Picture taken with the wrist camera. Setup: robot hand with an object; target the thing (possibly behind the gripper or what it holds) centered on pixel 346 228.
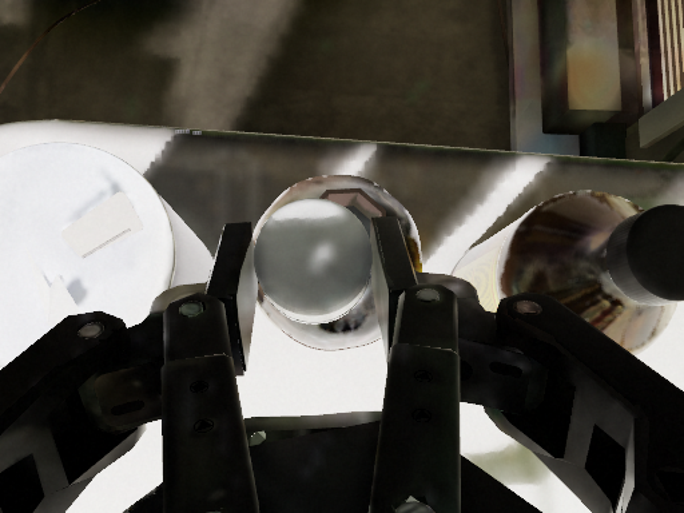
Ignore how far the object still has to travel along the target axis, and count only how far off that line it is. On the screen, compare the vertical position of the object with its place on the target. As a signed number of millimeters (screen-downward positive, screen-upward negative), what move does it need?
-12 mm
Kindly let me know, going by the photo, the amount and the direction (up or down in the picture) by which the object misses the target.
Down, 12 mm
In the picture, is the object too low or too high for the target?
It's too low in the picture.
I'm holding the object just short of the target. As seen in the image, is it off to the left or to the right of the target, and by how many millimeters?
To the left, 9 mm
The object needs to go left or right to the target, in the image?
Right
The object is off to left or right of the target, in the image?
Left
